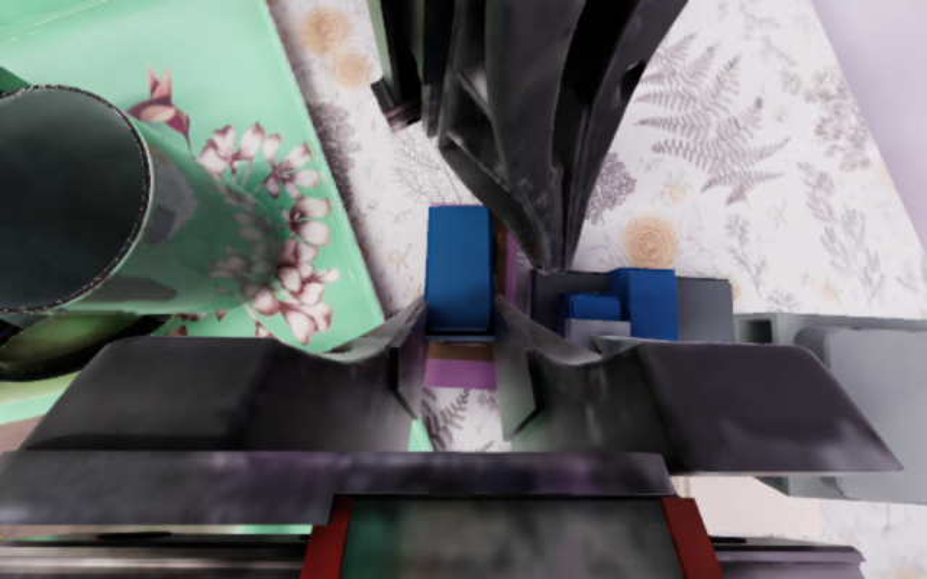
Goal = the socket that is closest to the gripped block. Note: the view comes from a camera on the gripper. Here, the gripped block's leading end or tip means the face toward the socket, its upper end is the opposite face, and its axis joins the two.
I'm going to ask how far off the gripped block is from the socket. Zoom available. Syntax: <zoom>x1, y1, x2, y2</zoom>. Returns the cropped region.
<zoom>350, 180, 560, 390</zoom>
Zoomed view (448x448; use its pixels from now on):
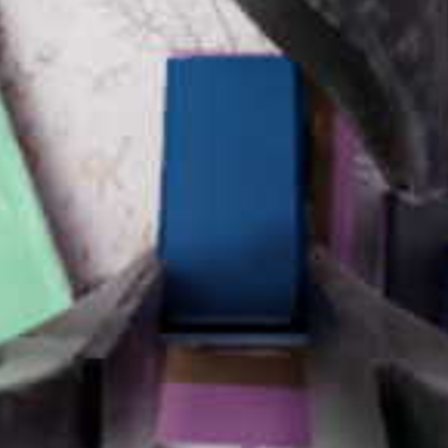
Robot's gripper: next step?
Tilt the gripped block's upper end 10° toward the bottom of the picture, pivoting on its leading end. Twist it 2° clockwise, as seen from its upper end. Move the gripped block 3.7 mm to the right and 1.5 mm toward the bottom of the picture. Then guide it straight in.
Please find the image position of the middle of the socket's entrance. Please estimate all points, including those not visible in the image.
[250, 225]
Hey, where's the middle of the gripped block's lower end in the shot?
[235, 214]
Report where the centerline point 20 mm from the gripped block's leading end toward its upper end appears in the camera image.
[233, 185]
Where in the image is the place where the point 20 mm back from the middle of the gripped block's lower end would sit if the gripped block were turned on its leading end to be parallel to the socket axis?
[234, 201]
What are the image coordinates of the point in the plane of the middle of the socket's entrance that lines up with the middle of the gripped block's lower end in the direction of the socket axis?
[236, 220]
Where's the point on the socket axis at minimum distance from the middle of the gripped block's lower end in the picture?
[250, 220]
